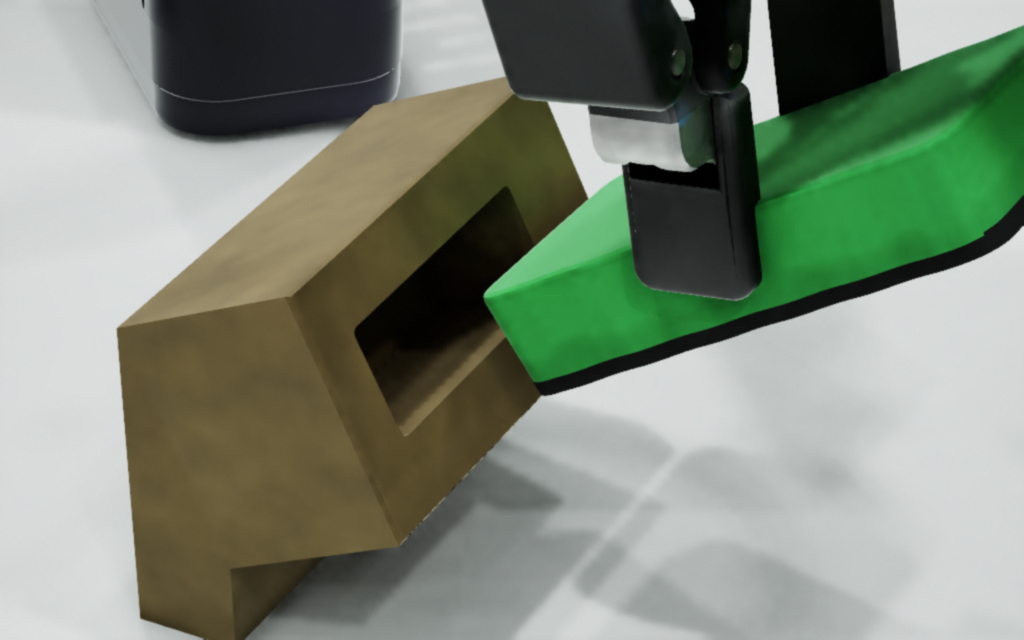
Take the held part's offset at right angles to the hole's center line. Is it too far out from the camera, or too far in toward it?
Too far out from the camera, 25.2 mm.

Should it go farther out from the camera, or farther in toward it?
Farther in toward the camera, 25.2 mm.

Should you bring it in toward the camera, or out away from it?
In toward the camera

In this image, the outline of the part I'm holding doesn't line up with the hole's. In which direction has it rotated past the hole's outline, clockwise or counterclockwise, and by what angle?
Clockwise, 2°.

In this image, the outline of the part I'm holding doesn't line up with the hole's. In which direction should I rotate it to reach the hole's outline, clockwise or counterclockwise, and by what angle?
Counterclockwise, 2°.

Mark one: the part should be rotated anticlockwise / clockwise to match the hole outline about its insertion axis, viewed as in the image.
anticlockwise

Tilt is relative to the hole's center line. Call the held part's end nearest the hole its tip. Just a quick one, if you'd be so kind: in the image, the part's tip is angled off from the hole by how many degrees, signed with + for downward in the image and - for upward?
+7°

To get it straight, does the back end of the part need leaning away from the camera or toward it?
Away from the camera
